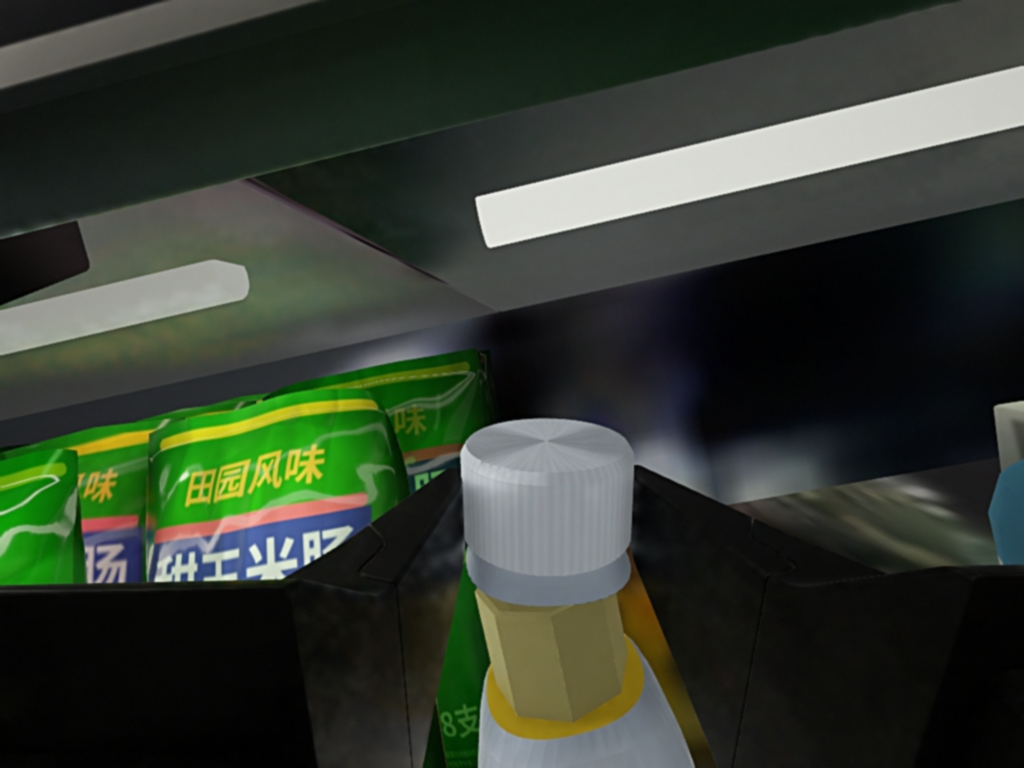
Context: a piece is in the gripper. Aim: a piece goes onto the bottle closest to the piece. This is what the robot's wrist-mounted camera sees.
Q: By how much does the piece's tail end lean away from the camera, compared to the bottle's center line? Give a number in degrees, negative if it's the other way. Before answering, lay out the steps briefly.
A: If it were straight, the piece would be seen about 64° from end-on
It's seen about 58° from end-on
Its tail end leans 64 - 58 = 6° closer to the camera, so its leading end points farther from the camera
=> -6
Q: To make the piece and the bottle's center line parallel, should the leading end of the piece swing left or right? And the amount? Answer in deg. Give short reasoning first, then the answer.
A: Leading end at (546, 552)
20 mm back along its center line: (546, 469)
If it were straight, that would be at (528, 467)
The difference has a component of 17.1 px right
At about 4.56 px/mm, that's 17.1 / 4.56 = 3.8 mm
Its tail end leans asin(3.8 / 20) = 11° that way, so its leading end points left
=> 11° right
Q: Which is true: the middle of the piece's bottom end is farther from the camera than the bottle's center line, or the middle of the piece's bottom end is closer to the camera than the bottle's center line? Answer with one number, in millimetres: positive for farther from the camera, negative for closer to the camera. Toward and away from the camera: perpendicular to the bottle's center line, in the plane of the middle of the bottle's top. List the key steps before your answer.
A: Leading end at (546, 552), bottle at (542, 576)
Gap along the axis ≈ 5.6 mm
Pushed straight on, it lands at (551, 575)
Its miss has a component of 1.2 px closer to the camera
Scale that way ≈ 2.24 px/mm
Offset = 1.2 / 2.24 = 0.5 mm
=> -0.5
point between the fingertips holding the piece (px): (535, 488)
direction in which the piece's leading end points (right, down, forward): [0.01, 0.98, 0.21]
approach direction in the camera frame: [0.21, 0.97, 0.09]
